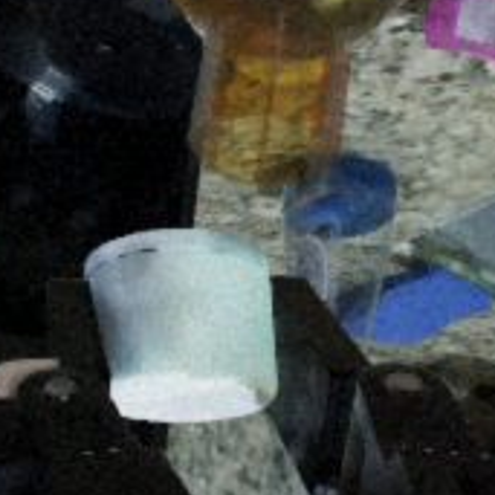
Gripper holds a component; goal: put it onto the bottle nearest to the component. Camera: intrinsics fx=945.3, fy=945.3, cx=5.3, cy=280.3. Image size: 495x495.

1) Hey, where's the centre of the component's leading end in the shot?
(174, 265)
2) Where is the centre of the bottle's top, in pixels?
(261, 151)
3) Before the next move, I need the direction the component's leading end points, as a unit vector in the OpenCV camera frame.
[0.05, -0.92, 0.38]
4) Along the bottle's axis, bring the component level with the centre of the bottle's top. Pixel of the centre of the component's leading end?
(195, 145)
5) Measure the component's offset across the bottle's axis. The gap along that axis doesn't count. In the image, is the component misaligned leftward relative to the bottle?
Yes
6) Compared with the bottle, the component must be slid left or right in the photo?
Right
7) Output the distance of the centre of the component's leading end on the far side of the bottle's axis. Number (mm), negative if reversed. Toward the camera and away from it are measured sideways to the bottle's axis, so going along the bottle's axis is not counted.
1
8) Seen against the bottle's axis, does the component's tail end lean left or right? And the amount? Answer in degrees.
10 degrees right
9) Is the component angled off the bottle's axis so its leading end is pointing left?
Yes
